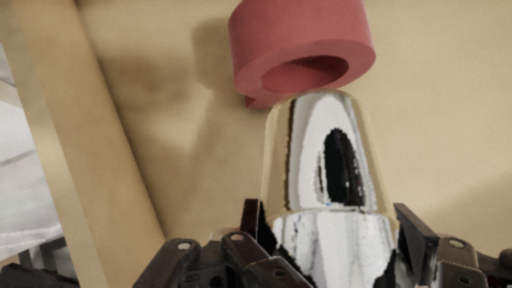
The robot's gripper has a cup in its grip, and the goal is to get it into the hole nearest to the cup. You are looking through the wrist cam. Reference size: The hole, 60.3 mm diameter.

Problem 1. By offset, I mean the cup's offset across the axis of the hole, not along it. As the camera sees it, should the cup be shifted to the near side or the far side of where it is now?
the far side
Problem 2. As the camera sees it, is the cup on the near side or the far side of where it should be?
the near side
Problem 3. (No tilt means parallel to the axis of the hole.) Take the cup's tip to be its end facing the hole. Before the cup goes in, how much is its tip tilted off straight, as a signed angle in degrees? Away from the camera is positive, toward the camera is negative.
+22°
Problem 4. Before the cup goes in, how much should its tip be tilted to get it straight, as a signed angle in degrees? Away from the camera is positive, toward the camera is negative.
-22°
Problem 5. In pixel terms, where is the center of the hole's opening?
[303, 76]
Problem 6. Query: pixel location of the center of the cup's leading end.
[315, 116]
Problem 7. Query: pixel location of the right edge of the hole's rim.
[349, 67]
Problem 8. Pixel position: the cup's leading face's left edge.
[270, 122]
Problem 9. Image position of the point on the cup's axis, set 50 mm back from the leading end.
[322, 196]
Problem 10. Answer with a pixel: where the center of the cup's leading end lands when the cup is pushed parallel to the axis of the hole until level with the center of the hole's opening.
[306, 63]
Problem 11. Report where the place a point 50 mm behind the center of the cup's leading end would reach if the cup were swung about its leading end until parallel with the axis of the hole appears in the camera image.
[329, 202]
